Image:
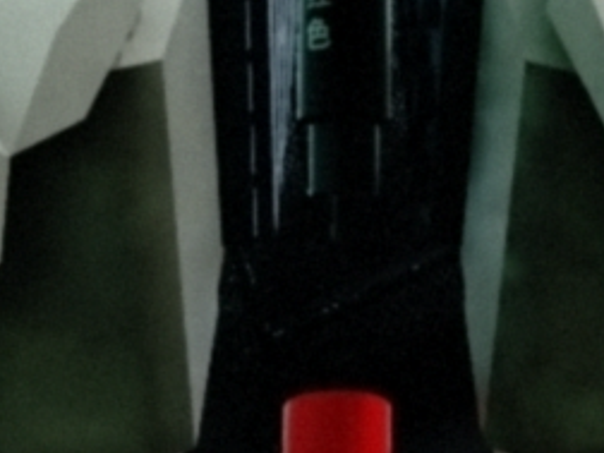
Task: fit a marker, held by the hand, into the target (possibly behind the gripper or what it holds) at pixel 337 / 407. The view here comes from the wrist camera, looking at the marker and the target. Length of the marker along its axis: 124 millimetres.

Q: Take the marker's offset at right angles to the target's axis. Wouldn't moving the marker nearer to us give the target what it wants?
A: No
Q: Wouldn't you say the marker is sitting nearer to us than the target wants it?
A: Yes
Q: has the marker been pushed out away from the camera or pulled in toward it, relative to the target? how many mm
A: pulled in toward the camera, 6.0 mm
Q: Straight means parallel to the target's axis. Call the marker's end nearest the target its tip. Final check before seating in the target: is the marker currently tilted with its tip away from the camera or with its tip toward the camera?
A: It is tilted with its tip 24° away from the camera.
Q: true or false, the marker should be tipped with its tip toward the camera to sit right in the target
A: true
